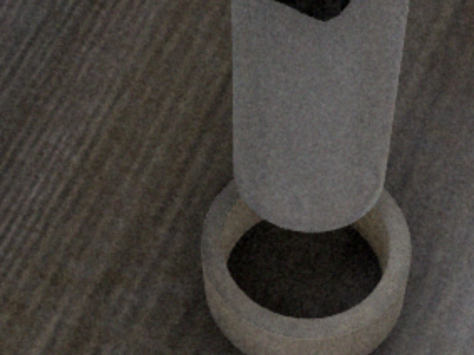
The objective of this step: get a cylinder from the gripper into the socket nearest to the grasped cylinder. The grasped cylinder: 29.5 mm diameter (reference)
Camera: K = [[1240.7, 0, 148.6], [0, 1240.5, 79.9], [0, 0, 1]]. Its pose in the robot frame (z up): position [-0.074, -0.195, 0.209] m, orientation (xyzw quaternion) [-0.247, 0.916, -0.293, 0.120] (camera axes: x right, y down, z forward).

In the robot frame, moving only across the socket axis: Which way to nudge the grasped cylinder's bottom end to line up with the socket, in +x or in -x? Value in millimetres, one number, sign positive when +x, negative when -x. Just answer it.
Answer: -5
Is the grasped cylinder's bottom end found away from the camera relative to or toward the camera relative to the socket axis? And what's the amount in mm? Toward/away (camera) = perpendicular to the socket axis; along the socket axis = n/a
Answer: 12 mm away
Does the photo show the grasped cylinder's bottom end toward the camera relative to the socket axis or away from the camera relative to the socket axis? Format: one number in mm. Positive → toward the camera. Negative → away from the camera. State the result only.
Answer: -12
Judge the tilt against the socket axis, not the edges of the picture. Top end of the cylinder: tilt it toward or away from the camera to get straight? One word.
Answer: toward
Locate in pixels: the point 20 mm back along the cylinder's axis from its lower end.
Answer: [312, 105]
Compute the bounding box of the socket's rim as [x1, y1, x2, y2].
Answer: [222, 172, 389, 318]
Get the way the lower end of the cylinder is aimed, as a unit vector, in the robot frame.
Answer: [-0.03, 0.09, -1.00]
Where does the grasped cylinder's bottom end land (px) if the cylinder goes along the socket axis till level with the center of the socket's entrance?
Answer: [307, 191]
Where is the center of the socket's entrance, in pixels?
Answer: [305, 242]
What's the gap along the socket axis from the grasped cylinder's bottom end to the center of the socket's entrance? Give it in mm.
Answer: 7 mm
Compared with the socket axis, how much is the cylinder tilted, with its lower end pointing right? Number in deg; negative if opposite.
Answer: 0
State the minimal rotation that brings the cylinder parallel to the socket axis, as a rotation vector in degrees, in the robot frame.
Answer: [-5, -2, 0]
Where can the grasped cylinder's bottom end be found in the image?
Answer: [308, 171]
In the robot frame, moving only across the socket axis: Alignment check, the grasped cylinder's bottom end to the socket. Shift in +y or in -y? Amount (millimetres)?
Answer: 11 mm +y
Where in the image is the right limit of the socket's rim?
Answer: [389, 248]
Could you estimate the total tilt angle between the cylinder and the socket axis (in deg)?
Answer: 5
